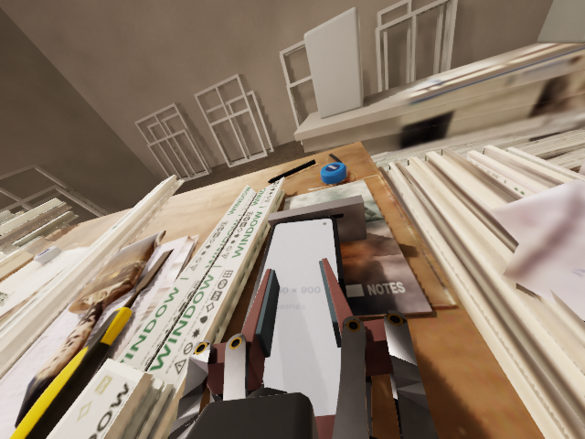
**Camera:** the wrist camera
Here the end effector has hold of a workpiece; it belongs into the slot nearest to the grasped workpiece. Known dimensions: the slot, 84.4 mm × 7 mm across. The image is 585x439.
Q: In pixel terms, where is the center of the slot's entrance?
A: (312, 220)

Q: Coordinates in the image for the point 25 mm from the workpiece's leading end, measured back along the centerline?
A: (302, 233)

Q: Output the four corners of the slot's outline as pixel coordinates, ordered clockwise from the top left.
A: (282, 224), (343, 213), (344, 217), (284, 227)

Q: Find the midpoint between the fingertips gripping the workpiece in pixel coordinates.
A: (298, 274)

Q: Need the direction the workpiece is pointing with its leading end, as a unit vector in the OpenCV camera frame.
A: [0.11, -0.63, 0.77]

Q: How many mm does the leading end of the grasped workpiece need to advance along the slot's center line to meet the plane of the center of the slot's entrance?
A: 5.7 mm

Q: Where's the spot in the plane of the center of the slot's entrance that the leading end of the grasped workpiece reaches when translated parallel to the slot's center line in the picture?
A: (303, 217)

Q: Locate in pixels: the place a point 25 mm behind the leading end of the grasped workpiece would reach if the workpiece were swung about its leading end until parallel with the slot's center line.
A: (302, 233)

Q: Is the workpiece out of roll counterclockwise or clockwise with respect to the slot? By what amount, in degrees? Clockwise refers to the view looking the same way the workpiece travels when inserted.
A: clockwise, 5°

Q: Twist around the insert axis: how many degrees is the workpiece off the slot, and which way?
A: 5°, clockwise

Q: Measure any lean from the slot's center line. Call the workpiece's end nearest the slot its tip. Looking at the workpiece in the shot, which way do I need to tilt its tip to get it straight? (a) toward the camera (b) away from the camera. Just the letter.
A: a

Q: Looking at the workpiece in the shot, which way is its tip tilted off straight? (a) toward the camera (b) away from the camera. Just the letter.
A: b

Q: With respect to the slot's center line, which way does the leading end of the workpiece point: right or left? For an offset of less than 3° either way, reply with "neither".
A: neither

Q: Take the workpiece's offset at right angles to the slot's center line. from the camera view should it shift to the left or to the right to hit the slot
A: to the right

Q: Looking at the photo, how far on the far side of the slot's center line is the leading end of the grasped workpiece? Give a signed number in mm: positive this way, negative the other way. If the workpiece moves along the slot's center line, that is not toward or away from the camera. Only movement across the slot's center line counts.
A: -6.2
